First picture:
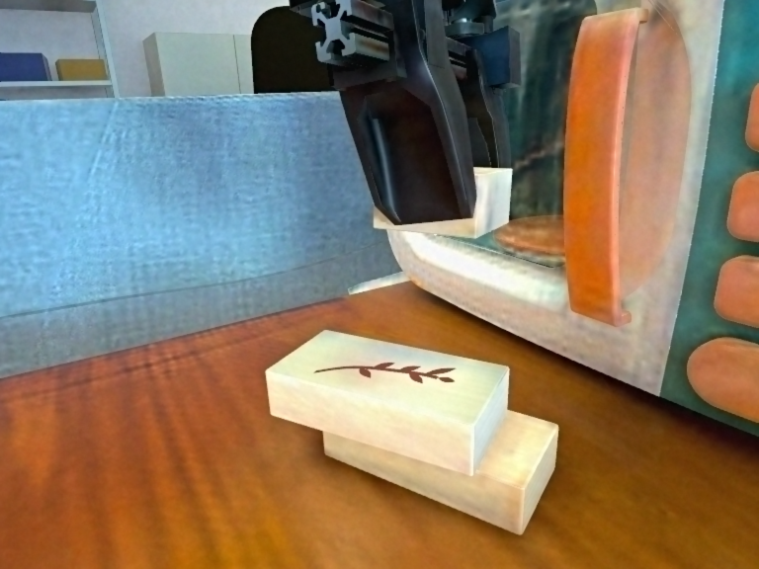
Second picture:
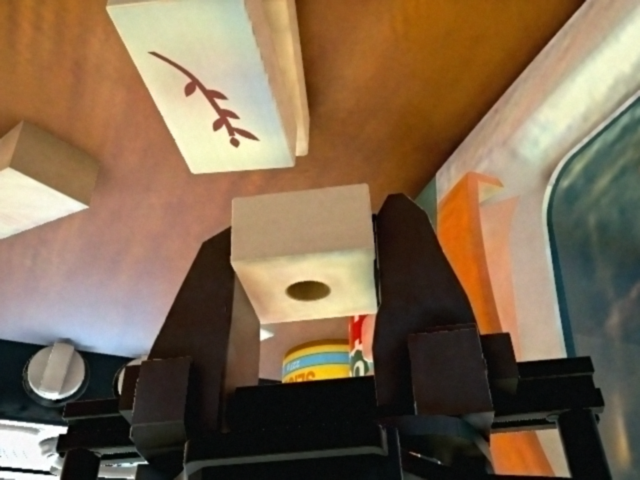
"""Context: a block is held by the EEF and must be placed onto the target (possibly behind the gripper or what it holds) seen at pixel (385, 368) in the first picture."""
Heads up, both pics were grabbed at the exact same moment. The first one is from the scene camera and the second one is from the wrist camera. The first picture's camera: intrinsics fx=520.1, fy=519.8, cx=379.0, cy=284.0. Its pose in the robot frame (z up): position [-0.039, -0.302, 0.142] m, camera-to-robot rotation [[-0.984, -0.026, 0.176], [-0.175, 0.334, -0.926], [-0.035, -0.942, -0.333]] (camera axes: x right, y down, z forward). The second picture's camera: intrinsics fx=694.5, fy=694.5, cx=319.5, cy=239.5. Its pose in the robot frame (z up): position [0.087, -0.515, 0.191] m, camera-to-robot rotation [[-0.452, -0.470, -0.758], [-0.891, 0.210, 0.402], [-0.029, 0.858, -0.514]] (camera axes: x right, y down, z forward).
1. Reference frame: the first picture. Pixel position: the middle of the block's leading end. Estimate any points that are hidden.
[442, 225]

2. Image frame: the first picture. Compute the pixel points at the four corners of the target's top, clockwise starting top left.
[262, 370], [324, 328], [511, 365], [475, 425]

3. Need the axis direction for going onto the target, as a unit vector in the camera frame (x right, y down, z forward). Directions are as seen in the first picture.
[0.04, 0.94, 0.33]

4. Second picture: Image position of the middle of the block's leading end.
[309, 227]

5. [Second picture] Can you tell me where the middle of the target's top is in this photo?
[212, 98]

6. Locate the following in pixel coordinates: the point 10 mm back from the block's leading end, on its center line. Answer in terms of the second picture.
[310, 266]

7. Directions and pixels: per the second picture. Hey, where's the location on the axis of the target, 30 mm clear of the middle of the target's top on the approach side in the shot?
[198, 197]

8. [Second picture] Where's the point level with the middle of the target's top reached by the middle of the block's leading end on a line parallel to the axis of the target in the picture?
[314, 109]

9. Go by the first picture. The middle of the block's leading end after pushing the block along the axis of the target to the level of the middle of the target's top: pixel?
[442, 337]

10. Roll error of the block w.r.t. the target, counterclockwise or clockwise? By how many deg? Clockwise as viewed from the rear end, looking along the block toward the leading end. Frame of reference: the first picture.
1.5° clockwise

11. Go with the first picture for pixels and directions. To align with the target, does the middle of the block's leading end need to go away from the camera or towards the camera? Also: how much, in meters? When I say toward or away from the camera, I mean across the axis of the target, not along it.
0.0195 m towards

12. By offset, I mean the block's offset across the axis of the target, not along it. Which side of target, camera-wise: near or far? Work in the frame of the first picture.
Far.

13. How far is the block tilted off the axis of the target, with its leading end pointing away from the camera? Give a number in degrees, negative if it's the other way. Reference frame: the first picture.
-3.6

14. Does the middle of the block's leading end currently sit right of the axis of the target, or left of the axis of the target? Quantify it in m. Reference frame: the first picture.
0.0166 m right

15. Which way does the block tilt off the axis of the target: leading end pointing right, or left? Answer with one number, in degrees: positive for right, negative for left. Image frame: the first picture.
-2.0

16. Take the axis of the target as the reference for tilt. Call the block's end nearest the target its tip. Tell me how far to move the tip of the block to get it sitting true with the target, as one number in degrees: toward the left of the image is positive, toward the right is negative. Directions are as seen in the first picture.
-2.0°

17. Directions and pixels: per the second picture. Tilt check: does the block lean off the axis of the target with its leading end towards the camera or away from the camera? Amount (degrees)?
0.9° away
